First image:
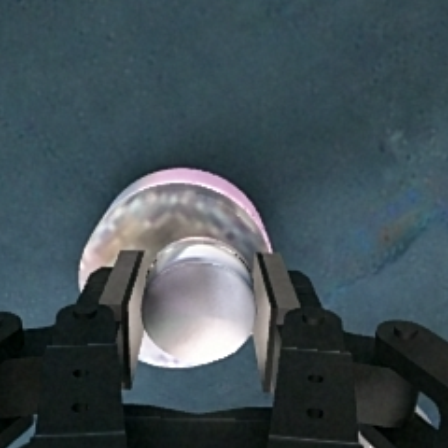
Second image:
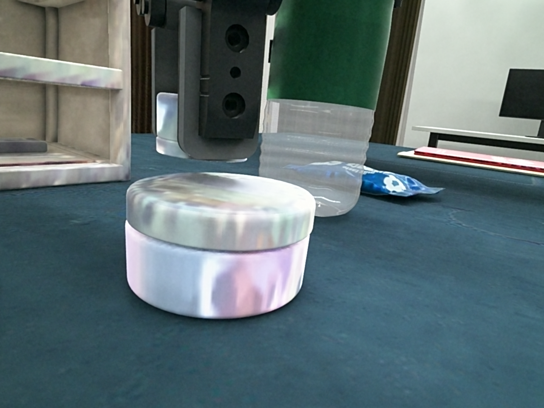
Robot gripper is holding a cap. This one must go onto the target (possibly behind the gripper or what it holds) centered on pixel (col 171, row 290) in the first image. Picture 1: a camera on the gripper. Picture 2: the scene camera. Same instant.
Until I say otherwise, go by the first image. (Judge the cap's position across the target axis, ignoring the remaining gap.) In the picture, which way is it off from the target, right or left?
right

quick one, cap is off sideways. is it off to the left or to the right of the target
to the right

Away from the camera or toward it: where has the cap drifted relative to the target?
Toward it

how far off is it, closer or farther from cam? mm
closer, 7 mm
